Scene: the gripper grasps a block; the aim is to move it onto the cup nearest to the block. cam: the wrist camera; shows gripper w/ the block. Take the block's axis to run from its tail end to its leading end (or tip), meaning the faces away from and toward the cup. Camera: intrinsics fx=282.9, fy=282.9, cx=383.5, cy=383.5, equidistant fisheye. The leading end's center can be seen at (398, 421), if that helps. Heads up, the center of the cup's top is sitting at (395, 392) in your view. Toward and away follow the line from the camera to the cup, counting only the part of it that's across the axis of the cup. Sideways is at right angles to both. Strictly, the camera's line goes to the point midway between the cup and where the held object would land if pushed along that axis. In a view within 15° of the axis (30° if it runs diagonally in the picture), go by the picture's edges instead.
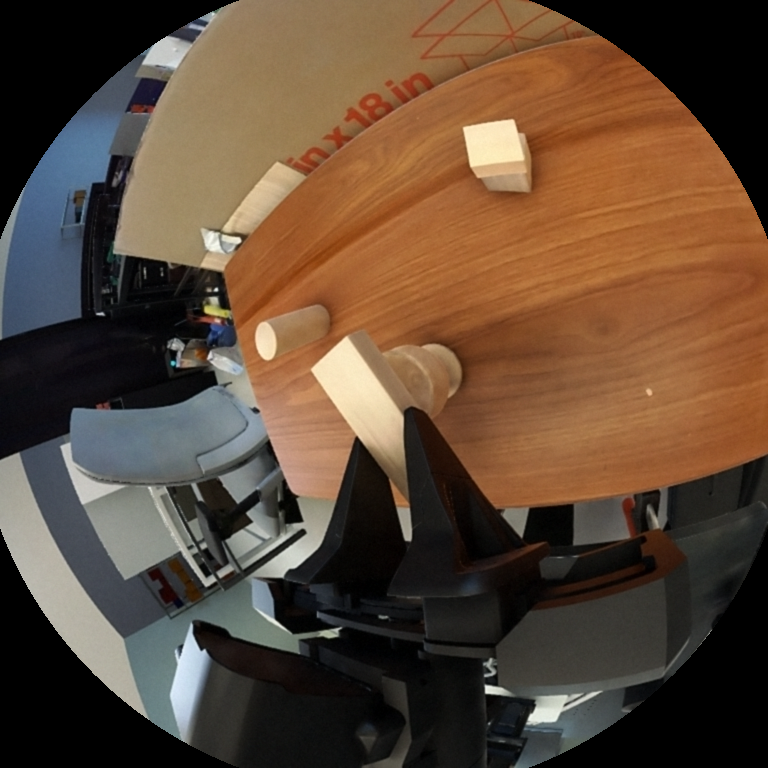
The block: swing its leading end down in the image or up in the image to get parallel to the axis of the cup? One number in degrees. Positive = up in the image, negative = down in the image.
-8.6
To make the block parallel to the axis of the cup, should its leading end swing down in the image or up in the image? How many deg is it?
down, 8.6 degrees
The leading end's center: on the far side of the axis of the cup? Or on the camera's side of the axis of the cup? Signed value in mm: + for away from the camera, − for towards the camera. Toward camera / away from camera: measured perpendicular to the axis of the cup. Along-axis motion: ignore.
-6.4
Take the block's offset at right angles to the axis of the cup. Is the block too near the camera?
Yes
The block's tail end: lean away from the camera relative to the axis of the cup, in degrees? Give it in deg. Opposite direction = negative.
-0.3
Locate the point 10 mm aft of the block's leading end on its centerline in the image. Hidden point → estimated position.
(389, 431)
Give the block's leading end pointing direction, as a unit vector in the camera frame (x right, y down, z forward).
[0.46, -0.36, 0.81]
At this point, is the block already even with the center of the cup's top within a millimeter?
no
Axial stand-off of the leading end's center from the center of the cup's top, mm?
18.6 mm
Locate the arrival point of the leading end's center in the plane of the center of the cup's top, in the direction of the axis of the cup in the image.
(416, 409)
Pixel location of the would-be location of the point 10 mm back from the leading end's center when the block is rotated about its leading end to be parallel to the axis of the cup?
(387, 428)
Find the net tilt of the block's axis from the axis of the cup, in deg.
8.6 degrees
